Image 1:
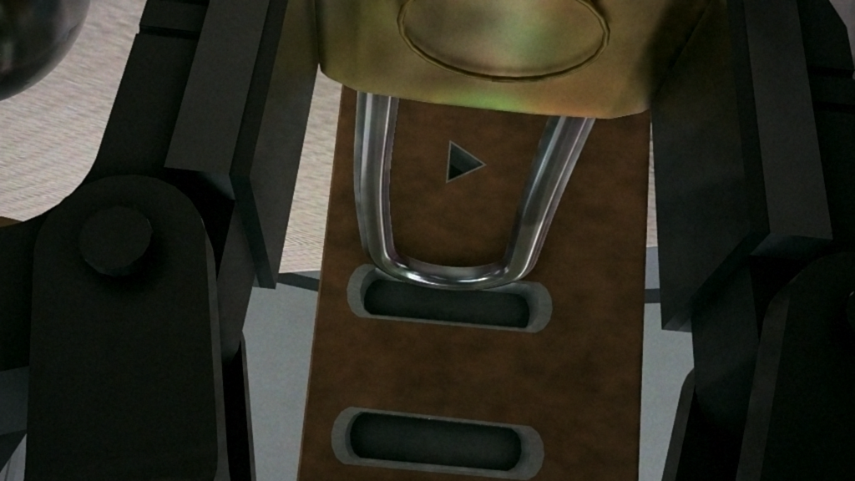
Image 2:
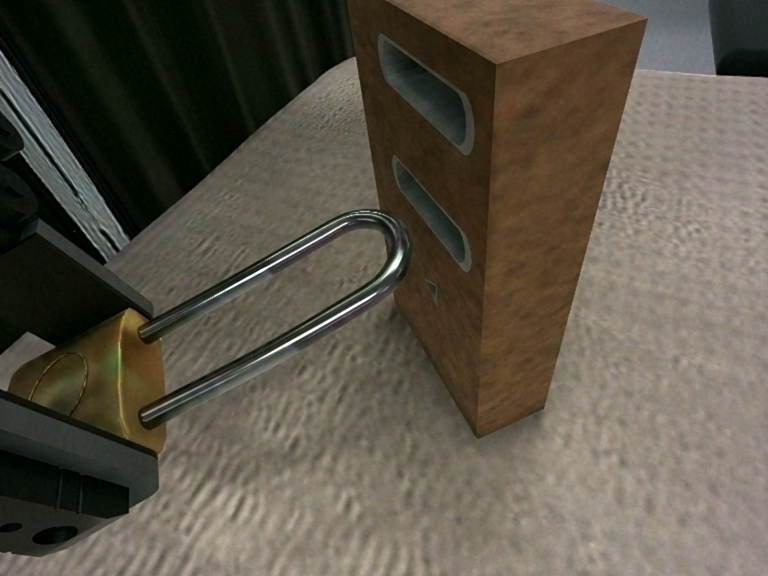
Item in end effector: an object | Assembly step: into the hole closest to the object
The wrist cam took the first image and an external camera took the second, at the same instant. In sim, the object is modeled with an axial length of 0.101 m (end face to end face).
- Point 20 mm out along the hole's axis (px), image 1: x=454, y=282
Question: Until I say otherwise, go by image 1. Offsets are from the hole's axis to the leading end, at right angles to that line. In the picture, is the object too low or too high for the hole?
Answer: It's too high in the picture.
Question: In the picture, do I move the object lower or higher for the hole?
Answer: Move it lower in the picture.
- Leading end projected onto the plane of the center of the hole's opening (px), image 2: x=430, y=218
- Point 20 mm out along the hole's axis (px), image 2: x=347, y=237
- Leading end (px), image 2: x=407, y=227
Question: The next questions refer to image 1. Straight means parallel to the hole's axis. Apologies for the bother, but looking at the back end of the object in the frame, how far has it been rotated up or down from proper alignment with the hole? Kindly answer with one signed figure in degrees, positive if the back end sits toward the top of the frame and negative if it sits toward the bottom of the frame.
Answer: +13°
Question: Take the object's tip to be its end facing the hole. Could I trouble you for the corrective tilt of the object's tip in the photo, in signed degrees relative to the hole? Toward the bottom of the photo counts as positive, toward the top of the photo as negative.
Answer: -13°
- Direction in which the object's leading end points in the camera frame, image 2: [0.87, -0.48, -0.01]
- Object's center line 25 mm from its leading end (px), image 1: x=456, y=226
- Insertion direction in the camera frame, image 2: [0.92, -0.35, 0.18]
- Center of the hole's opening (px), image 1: x=449, y=298
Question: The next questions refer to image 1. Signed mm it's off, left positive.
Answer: 1.4 mm
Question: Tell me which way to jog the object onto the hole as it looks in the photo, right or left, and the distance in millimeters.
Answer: Right, 1.4 millimeters
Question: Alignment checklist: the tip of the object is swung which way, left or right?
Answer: left
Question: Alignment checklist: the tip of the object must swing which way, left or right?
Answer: right
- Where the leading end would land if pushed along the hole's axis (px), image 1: x=442, y=288
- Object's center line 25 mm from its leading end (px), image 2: x=312, y=279
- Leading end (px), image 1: x=443, y=283
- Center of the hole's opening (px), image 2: x=427, y=208
